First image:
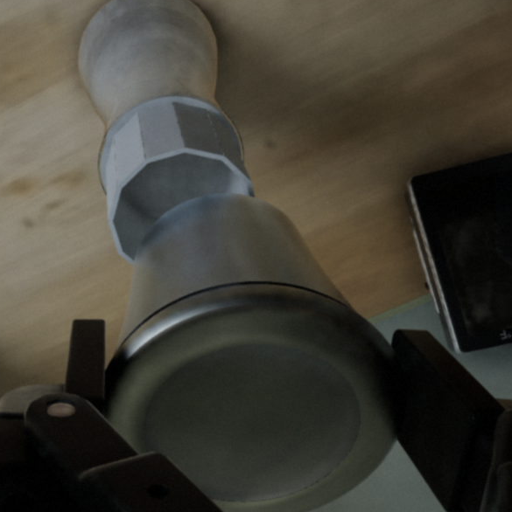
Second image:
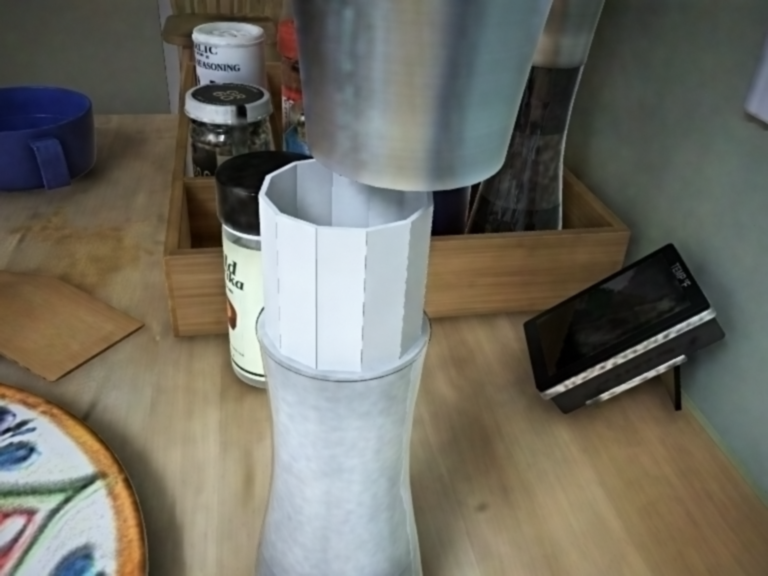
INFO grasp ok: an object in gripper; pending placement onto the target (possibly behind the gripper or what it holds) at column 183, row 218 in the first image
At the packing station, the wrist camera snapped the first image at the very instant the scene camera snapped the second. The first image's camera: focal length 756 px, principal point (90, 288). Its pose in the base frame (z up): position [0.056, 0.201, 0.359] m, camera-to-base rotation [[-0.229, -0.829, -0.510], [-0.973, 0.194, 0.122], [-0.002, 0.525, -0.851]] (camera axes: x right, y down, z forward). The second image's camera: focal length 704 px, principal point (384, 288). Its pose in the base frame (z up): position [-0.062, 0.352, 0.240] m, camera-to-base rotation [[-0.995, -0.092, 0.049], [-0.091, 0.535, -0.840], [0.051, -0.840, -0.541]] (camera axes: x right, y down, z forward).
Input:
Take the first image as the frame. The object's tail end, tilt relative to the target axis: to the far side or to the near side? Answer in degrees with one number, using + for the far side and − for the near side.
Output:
1
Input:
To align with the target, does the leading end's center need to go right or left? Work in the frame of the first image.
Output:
left
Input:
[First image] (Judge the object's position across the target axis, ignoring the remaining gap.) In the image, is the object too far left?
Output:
No
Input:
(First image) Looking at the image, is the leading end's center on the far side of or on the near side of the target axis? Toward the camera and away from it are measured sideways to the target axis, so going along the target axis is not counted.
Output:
far side
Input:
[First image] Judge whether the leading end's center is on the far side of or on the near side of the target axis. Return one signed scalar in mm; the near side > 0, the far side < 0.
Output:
-13
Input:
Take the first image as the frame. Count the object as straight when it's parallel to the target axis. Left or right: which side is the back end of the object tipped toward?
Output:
Left
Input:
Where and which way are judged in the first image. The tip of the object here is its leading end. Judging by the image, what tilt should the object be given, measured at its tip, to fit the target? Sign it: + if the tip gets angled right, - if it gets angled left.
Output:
-3°
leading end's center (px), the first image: (219, 270)
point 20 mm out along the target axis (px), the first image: (191, 253)
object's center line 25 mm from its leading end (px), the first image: (229, 322)
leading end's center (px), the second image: (405, 145)
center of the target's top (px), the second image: (347, 189)
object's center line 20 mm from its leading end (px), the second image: (413, 62)
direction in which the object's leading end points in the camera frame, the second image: [-0.07, 0.81, 0.58]
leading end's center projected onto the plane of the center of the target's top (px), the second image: (403, 182)
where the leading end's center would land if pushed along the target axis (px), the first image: (214, 253)
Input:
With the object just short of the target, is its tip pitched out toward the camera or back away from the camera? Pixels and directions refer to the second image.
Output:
Back away from the camera
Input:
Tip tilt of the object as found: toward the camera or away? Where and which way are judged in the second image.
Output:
As found, the tip is tilted 3° away from the camera.
